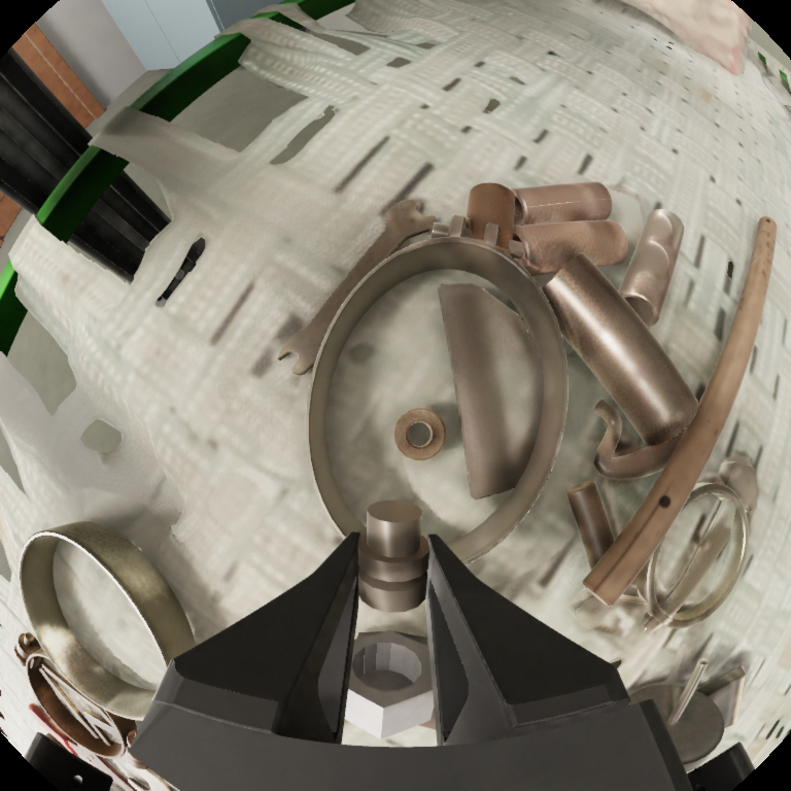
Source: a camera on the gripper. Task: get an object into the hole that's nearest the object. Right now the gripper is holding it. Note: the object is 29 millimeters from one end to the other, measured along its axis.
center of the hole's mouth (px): [386, 665]
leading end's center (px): [392, 591]
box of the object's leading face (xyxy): [358, 573, 425, 612]
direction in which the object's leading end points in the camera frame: [-0.04, 0.99, 0.10]
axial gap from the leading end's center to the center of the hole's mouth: 32.7 mm
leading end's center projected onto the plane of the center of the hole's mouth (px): [387, 657]
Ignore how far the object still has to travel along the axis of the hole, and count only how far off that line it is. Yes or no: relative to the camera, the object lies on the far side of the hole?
Yes
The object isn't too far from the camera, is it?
Yes, it is.
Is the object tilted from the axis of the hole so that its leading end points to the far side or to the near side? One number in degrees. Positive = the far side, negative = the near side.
0
